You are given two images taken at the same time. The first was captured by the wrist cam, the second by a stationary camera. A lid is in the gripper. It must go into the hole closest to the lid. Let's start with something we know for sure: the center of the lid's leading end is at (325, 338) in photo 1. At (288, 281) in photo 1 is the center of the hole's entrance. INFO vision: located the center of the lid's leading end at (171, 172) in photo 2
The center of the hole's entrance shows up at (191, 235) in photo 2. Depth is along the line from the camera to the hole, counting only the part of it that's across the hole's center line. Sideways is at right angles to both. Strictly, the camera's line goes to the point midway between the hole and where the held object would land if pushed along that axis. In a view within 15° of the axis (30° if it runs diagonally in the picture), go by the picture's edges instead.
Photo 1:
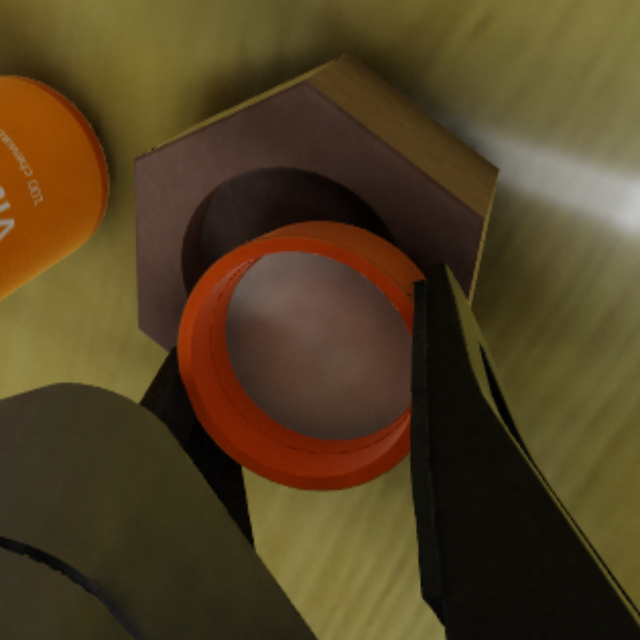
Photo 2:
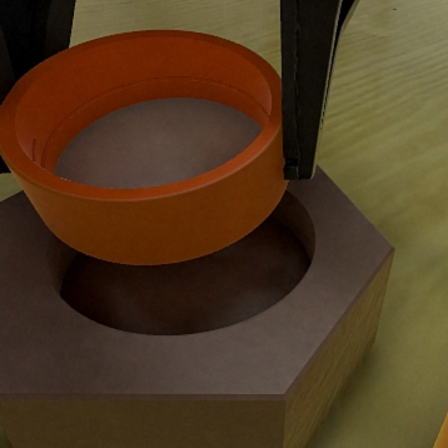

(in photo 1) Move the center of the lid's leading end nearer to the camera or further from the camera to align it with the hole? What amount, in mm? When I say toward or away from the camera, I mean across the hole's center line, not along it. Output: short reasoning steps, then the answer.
Photo 1: leading end at (325, 338), hole at (288, 281)
Photo 2: leading end at (171, 172), hole at (191, 235)
Let g be the gap along the axis, d the offset away from photo 1's camera, and s the offset to the right in photo 1
s ≈ 13.2 mm
In photo 1 it looks 4.6 mm out along the axis: 0.51 g + 0.86 d - 0.07 s = 4.6
In photo 2 it looks 13.8 mm out along the axis: 0.75 g + 0.24 d + 0.62 s = 13.8
Solving: g = 6.7 mm, d = 2.4 mm
Answer: 2.4 mm nearer
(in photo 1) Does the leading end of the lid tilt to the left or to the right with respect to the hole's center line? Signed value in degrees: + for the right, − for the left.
6
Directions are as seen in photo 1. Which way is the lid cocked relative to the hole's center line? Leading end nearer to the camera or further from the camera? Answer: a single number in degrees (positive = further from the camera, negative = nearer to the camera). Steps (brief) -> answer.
Leading end at (325, 338)
10 mm back along its center line: (311, 353)
If it were straight, that would be at (311, 362)
The difference has a component of 6.7 px nearer to the camera
At about 4.2 px/mm, that's 6.7 / 4.2 = 1.6 mm
Its rear end leans asin(1.6 / 10) = 9° that way, so its leading end points further from the camera
Answer: 9
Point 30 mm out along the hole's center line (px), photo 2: (177, 104)
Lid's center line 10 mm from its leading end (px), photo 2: (161, 136)
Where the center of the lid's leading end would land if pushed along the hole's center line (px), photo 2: (174, 197)
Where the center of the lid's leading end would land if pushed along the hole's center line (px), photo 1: (334, 323)
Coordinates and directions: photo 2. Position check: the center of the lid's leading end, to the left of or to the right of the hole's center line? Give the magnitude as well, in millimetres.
2.3 mm left
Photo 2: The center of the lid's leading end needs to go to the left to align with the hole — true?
No
